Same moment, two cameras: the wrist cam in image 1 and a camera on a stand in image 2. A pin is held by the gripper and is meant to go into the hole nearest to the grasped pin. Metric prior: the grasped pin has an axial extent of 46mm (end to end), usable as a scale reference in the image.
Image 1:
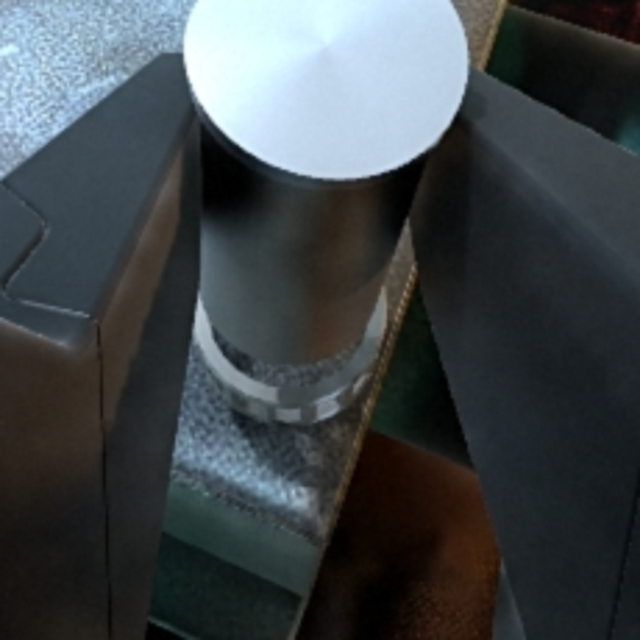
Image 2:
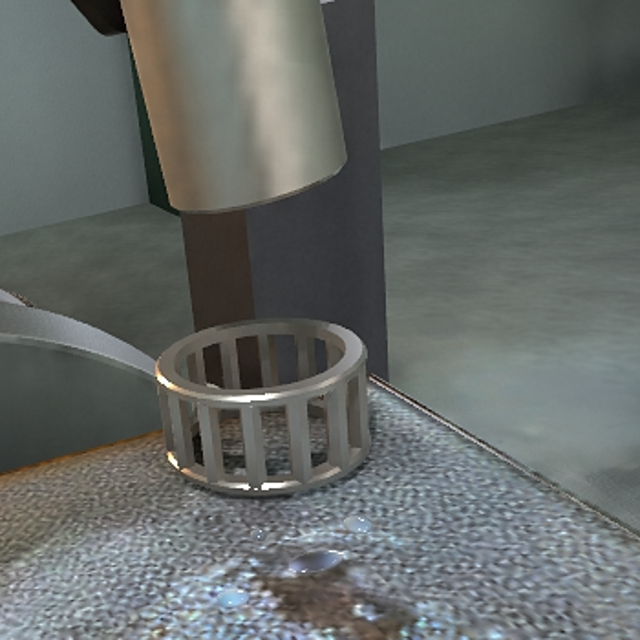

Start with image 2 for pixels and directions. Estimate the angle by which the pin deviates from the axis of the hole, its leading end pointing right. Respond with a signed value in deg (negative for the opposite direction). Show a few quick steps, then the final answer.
Leading end at [256, 184]
10 mm back along its center line: [238, 98]
If it were straight, that would be at [248, 95]
The difference has a component of 10.4 px left
At about 9.48 px/mm, that's 10.4 / 9.48 = 1.1 mm
Its upper end leans asin(1.1 / 10) = 6° that way, so its leading end points right
Final answer: 6

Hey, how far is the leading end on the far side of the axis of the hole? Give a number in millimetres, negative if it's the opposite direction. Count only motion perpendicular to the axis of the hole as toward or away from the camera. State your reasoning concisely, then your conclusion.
Image 2: leading end at [256, 184], hole at [256, 354]
Image 1: leading end at [287, 275], hole at [287, 302]
Let g be the gap along the axis, d the offset away from image 2's camera, and s the offset to the right in image 2
s ≈ 1.8 mm
In image 2 it looks 19.5 mm out along the axis: 0.92 g + 0.38 d = 19.5
In image 1 it looks 2.9 mm out along the axis: 0.26 g - 0.68 d - 0.68 s = 2.9
Solving: g = 20.5 mm, d = 1.8 mm
Final answer: 1.8

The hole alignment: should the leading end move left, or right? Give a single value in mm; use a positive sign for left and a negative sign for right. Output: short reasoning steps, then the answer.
Leading end at [256, 184], hole at [256, 354]
Gap along the axis ≈ 20.3 mm
Pushed straight in, it lands at [271, 346]
Its miss has a component of 15.2 px right
Scale that way ≈ 8.53 px/mm
Offset = 15.2 / 8.53 = 1.8 mm
Final answer: 1.8
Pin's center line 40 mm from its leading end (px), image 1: [319, 85]
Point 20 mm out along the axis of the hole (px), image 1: [287, 253]
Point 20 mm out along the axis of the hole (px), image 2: [241, 193]
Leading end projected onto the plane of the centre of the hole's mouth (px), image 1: [287, 323]

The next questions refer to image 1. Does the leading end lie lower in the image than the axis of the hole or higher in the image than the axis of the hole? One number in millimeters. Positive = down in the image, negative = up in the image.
2.6

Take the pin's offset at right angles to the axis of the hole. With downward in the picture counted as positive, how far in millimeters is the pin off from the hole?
+2.6 mm
